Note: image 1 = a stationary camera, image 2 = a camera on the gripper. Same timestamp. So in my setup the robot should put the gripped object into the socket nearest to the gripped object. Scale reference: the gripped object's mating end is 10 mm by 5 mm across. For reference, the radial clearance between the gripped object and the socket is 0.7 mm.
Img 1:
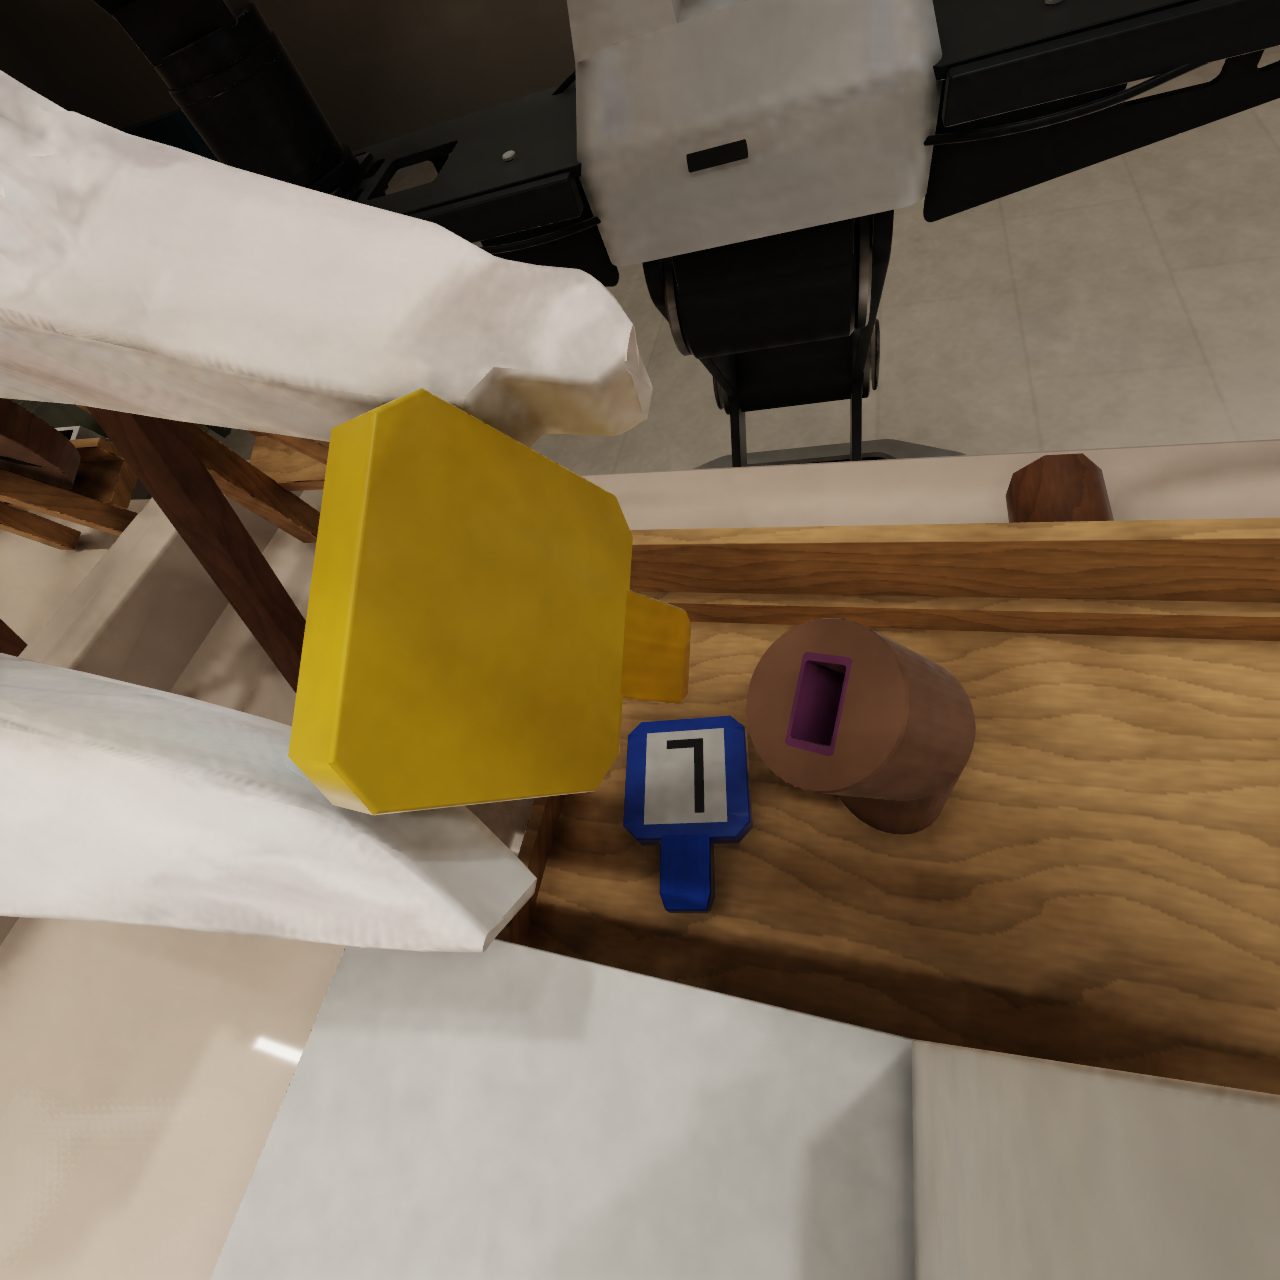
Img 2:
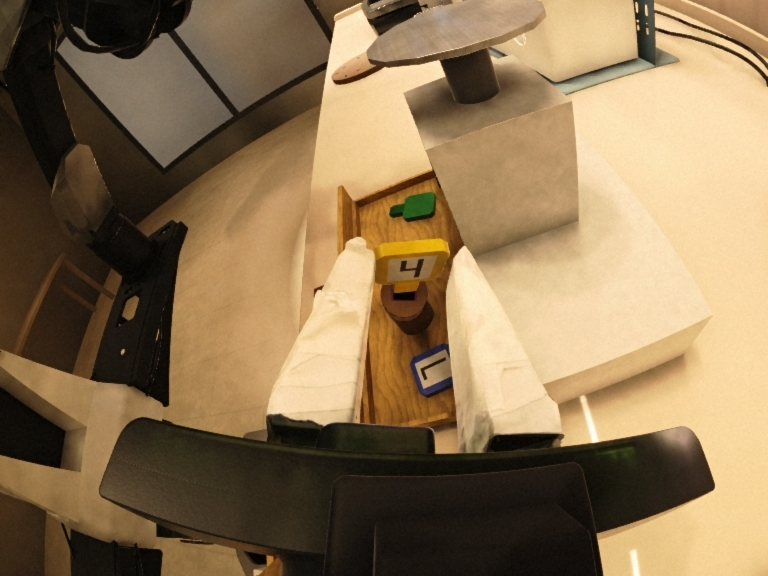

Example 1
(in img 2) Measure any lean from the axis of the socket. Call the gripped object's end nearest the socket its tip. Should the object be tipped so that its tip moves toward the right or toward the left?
Its tip should move toward the right.
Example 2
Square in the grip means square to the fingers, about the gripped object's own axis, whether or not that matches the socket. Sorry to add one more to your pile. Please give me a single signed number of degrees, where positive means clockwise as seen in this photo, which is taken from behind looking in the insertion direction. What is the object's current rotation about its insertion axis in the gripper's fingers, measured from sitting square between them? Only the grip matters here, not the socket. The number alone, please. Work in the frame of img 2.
-9.6
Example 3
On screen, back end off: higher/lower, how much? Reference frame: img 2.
Higher, 11.7°
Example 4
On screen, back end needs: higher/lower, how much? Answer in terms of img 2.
Lower, 11.7°
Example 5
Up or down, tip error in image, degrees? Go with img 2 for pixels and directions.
Down 11.7°
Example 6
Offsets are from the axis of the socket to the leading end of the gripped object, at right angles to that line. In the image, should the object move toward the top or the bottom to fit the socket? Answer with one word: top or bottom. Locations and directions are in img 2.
top
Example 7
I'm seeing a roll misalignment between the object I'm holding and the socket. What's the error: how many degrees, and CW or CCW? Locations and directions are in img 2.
9.1° CCW
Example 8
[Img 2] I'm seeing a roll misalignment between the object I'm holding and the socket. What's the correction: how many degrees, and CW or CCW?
9.1° CW
